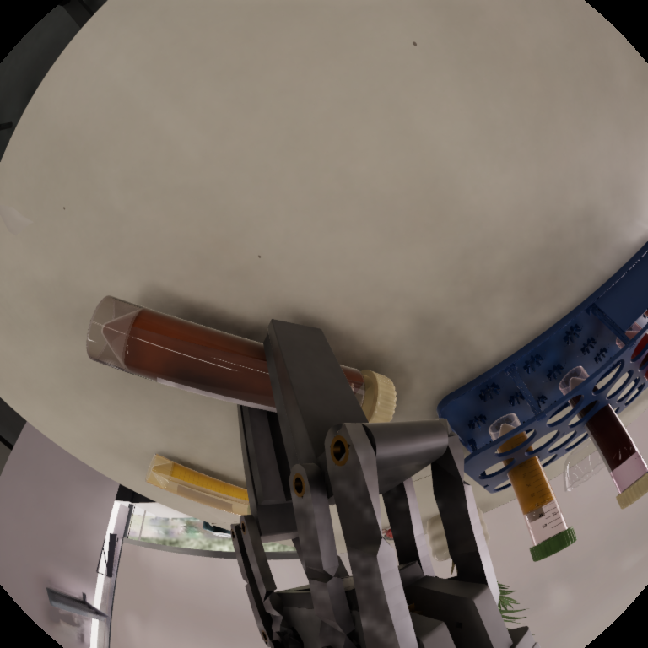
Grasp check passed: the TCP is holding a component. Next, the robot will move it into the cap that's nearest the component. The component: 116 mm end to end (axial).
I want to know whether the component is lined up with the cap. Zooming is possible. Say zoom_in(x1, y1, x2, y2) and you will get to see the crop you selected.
zoom_in(120, 190, 450, 520)
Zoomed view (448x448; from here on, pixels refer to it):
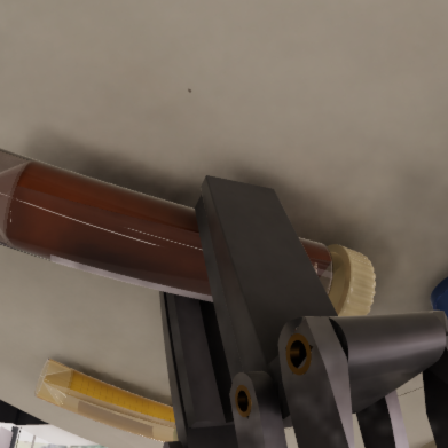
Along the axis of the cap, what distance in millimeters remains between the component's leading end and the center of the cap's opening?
4.9 mm
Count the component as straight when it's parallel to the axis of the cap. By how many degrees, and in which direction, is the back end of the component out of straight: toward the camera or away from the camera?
3°, toward the camera
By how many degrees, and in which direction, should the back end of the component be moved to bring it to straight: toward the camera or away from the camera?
3°, away from the camera
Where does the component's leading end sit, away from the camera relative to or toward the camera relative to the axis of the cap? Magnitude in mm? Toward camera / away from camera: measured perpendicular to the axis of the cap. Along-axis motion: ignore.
Away, 0.4 mm
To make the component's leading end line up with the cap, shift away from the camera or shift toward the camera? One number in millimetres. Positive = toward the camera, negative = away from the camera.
0.4
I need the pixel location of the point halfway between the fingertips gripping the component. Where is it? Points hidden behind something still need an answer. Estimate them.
(211, 244)
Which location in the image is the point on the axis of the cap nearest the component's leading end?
(310, 285)
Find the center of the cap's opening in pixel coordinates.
(321, 289)
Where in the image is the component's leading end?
(311, 280)
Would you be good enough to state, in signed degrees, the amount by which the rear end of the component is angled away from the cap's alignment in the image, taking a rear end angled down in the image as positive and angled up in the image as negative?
+6°
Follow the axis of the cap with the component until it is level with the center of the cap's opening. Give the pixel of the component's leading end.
(322, 284)
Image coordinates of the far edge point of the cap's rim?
(304, 283)
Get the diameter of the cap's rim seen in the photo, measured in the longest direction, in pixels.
77 px
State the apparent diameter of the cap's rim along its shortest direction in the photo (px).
39 px
